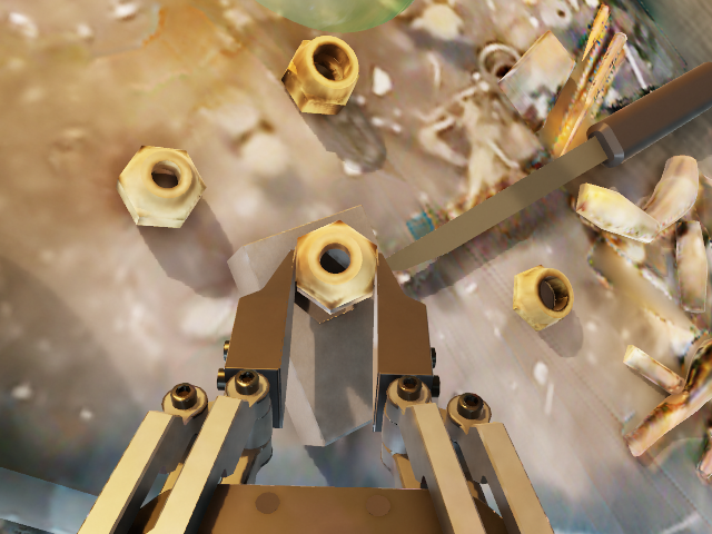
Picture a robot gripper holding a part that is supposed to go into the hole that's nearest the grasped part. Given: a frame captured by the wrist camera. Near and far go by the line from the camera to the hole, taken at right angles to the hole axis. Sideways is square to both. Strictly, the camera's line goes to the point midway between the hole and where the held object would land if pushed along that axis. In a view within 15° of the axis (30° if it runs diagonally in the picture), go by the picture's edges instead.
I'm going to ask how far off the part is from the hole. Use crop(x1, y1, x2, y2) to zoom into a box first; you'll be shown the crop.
crop(250, 170, 410, 330)
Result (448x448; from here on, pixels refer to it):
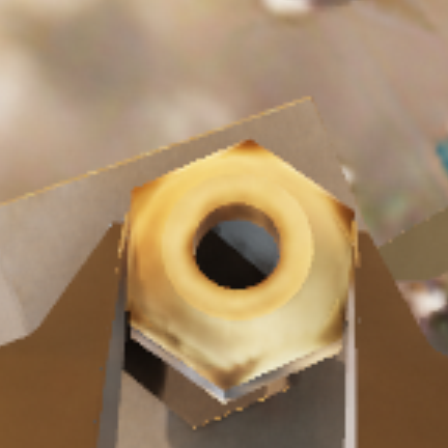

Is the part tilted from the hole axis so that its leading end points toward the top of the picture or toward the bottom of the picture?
down

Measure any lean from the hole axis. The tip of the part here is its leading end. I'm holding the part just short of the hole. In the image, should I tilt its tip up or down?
Up

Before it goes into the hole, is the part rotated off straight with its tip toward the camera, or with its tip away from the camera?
It's rotated with its tip away from the camera.

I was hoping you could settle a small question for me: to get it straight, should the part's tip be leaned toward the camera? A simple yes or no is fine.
Yes

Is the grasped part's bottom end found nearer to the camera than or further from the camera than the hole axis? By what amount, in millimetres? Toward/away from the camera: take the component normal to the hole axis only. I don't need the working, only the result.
nearer, 0.1 mm

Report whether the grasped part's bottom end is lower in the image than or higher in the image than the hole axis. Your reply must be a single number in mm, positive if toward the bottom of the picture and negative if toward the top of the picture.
-0.5
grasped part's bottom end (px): (237, 282)
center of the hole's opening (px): (205, 305)
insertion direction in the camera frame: [-0.39, 0.21, 0.90]
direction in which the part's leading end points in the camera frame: [-0.03, 0.21, 0.98]
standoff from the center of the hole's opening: 11.1 mm
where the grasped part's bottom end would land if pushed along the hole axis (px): (203, 301)
